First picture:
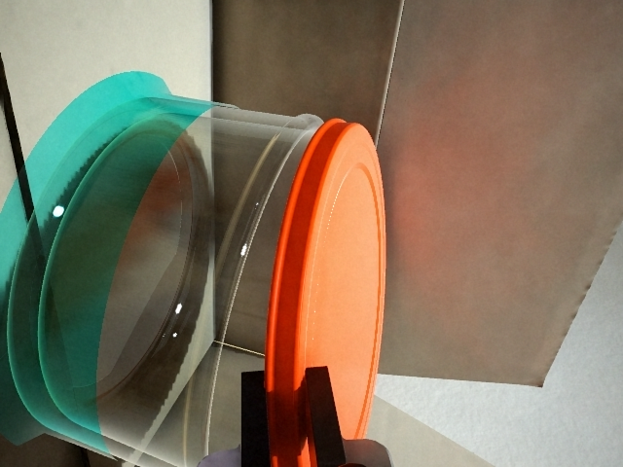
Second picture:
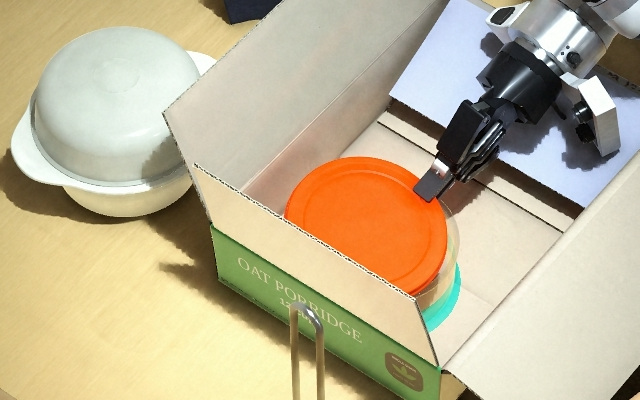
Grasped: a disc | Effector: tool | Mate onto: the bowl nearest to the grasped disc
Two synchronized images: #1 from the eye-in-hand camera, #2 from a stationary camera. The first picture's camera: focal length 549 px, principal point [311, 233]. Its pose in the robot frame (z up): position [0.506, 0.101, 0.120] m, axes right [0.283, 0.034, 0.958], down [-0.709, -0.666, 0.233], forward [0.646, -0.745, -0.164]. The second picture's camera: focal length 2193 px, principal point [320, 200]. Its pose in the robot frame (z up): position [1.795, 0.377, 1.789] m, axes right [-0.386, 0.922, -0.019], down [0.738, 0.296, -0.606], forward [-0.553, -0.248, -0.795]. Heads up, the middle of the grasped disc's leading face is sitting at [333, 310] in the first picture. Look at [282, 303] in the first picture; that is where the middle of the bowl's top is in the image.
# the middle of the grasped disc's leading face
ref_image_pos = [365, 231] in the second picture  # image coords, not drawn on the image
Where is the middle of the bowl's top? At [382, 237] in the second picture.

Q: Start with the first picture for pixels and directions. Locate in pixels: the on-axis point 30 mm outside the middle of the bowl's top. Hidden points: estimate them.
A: [355, 323]
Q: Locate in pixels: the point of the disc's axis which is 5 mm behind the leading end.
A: [345, 311]
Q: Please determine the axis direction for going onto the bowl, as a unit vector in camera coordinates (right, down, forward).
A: [-0.96, -0.23, 0.16]
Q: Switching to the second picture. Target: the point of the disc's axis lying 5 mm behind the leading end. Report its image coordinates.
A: [366, 228]
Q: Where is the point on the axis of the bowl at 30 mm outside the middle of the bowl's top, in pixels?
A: [382, 219]
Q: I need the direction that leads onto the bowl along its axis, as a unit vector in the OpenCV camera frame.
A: [0.02, 0.61, 0.80]
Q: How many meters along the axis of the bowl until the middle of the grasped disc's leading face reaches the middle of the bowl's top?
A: 0.0190 m
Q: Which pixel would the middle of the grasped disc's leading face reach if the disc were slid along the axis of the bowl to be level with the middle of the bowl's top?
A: [365, 242]
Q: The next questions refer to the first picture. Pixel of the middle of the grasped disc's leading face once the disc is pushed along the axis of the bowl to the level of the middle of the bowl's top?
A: [291, 299]
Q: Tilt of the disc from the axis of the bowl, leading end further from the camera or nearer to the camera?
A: further
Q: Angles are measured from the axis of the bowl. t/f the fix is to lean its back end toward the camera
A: false
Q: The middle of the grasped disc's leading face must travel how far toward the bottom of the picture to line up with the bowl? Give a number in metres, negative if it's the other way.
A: +0.0025
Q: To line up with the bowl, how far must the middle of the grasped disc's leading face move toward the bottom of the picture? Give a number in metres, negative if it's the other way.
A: +0.0025
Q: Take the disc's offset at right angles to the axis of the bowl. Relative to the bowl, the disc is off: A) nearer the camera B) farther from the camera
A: B
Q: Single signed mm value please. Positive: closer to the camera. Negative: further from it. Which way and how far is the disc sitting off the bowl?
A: -17.3
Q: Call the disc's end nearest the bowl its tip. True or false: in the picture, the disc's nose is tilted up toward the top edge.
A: False
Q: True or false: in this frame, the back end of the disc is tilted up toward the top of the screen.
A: True
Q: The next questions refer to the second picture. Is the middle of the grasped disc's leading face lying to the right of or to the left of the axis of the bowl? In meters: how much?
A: 0.0164 m left
